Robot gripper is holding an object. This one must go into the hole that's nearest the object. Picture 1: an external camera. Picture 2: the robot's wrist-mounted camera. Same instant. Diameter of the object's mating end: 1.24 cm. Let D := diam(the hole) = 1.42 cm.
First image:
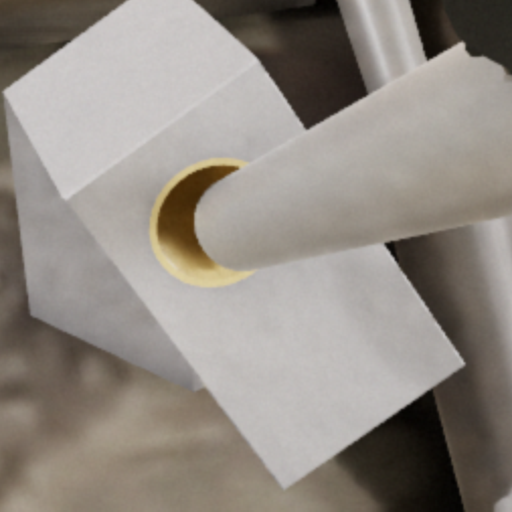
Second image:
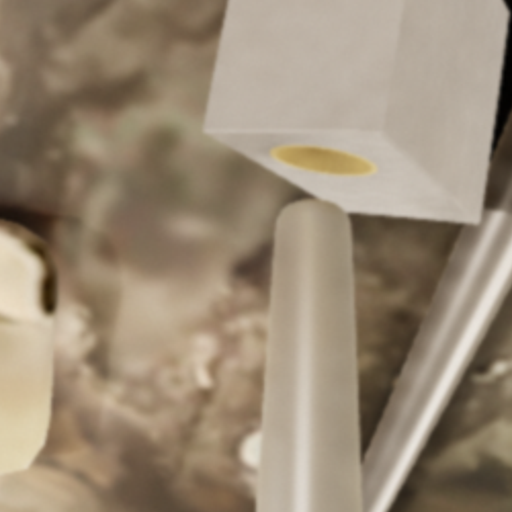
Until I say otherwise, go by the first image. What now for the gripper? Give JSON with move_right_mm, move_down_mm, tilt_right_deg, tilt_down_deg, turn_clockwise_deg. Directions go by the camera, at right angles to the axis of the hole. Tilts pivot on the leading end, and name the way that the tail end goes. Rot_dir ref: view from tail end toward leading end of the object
{"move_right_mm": 0.6, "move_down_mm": 3.5, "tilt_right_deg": -3, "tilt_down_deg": 28, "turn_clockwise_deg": 0}
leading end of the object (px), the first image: [237, 225]
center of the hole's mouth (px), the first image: [216, 223]
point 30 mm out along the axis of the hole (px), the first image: [300, 331]
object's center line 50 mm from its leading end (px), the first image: [436, 148]
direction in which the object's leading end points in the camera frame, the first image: [-0.16, 0.17, 0.97]
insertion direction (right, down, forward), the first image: [-0.13, -0.32, 0.94]
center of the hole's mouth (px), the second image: [323, 161]
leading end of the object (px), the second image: [313, 218]
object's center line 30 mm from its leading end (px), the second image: [310, 408]
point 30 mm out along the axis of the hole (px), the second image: [290, 359]
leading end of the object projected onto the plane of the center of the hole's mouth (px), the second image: [324, 155]
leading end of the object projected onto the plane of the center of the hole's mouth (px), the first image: [213, 195]
